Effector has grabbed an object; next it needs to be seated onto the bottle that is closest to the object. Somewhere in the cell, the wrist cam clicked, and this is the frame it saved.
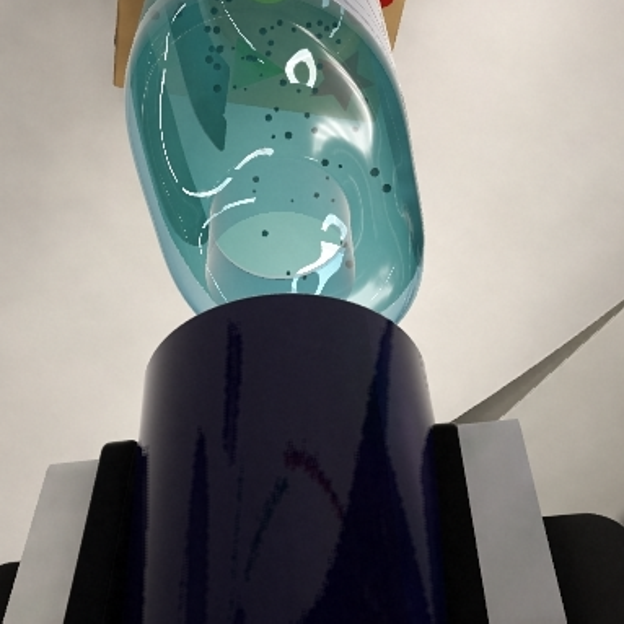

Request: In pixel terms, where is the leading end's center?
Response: (284, 386)
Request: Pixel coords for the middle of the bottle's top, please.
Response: (276, 220)
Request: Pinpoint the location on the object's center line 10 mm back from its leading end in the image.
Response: (290, 495)
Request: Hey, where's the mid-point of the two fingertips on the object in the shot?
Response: (307, 521)
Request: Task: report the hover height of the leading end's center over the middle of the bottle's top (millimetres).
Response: 31.6
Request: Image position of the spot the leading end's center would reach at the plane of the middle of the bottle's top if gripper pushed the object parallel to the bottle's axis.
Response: (279, 180)
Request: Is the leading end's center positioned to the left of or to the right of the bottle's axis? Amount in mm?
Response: 0.4 mm right
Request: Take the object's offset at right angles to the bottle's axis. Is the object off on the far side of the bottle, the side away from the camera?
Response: No
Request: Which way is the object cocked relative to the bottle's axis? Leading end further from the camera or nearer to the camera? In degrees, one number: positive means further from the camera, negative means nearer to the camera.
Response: -9
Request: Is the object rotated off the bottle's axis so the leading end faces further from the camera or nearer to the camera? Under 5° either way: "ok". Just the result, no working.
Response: Nearer
